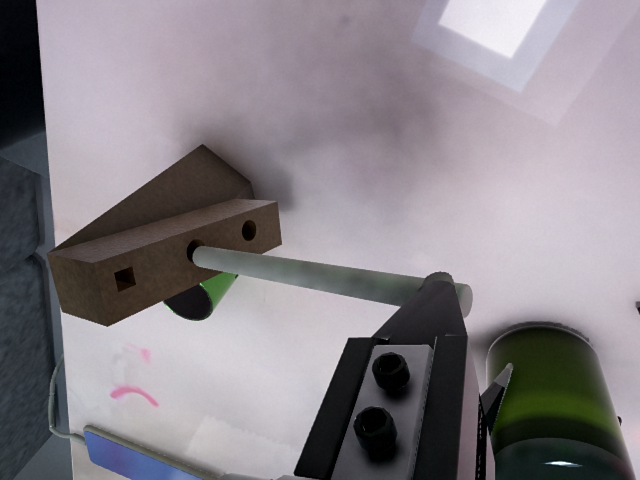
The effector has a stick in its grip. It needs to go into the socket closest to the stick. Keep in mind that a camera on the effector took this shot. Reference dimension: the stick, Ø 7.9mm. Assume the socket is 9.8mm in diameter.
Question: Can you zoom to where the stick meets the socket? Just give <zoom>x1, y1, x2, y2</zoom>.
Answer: <zoom>120, 180, 250, 310</zoom>
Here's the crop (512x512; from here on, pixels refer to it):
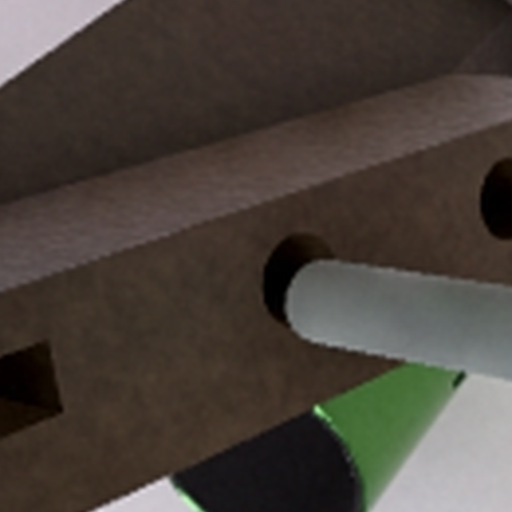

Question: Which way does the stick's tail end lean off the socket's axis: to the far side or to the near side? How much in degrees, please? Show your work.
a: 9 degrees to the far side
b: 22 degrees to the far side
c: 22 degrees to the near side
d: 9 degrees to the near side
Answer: Leading end at (318, 300)
20 mm back along its center line: (448, 322)
If it were straight, that would be at (473, 324)
The difference has a component of 22.5 px to the near side
At about 7.62 px/mm, that's 22.5 / 7.62 = 3.0 mm
Its tail end leans asin(3.0 / 20) = 9° that way, so its leading end points to the far side
Final answer: d

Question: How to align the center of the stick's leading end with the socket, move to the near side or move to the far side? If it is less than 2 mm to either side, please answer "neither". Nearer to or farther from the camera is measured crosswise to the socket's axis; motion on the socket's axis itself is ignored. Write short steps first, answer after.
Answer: Leading end at (318, 300), socket at (300, 280)
Gap along the axis ≈ 7.4 mm
Pushed straight in, it lands at (266, 292)
Its miss has a component of 32.0 px to the near side
Scale that way ≈ 7.73 px/mm
Offset = 32.0 / 7.73 = 4.1 mm
Final answer: Far side
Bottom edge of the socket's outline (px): (292, 328)
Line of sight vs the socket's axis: 42 degrees
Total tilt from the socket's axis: 9 degrees
